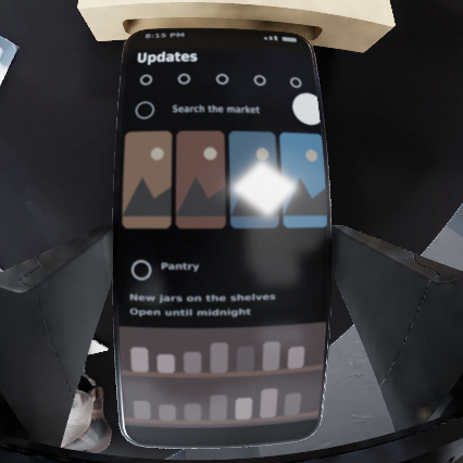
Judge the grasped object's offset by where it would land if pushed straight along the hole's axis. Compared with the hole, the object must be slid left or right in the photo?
Right
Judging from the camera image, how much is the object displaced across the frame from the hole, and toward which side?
1.9 mm toward the left
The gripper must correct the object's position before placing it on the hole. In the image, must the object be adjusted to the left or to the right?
To the right
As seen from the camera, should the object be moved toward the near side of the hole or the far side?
near
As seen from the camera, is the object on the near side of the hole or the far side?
far
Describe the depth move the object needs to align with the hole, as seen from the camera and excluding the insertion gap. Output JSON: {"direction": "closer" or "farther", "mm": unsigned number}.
{"direction": "closer", "mm": 2.2}
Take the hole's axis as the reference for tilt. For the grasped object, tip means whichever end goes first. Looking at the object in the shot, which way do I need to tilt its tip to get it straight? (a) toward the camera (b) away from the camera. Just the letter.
a
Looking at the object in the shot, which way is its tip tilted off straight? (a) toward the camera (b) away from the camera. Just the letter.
b
